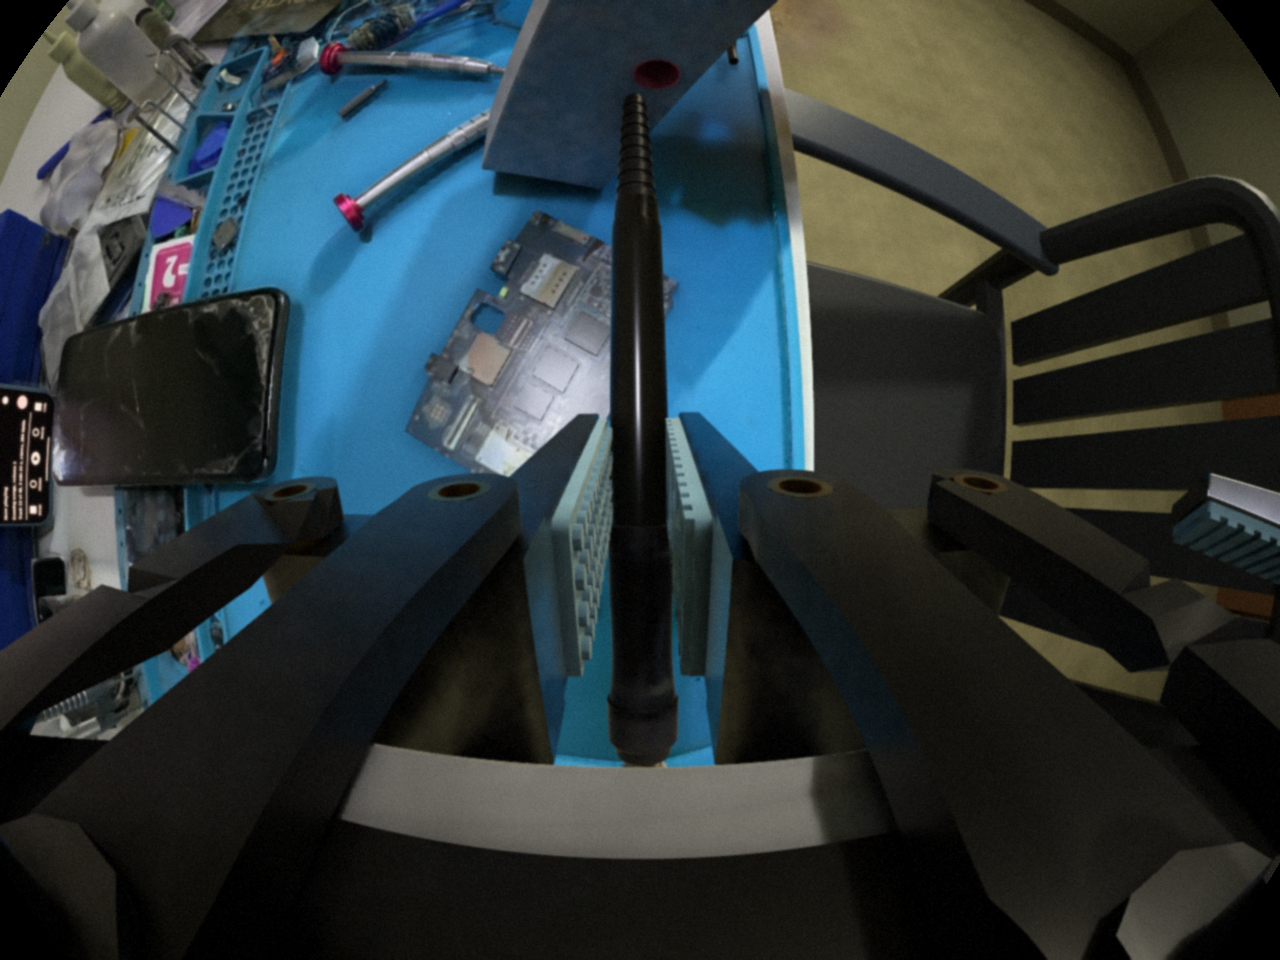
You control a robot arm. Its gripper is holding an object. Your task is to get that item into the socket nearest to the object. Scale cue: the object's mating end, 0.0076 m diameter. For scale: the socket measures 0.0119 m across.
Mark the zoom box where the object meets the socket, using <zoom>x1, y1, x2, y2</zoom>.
<zoom>540, 40, 680, 180</zoom>
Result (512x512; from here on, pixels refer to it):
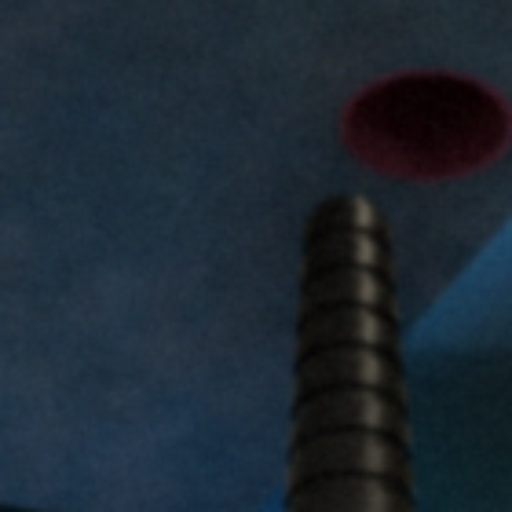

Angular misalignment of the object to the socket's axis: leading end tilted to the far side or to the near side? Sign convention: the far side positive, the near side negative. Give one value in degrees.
-1

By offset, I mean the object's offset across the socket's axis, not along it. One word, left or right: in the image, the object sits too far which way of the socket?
left

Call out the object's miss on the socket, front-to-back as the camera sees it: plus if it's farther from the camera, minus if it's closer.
+3.7 mm

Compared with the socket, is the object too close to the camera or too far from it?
Too far

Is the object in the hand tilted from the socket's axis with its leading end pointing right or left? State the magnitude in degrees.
left, 1°
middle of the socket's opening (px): (427, 126)
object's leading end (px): (346, 215)
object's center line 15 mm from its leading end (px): (348, 361)
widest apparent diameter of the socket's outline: 160 px
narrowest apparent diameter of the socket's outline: 102 px
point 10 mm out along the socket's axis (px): (429, 216)
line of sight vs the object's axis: 48°
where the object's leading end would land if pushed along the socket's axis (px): (346, 158)
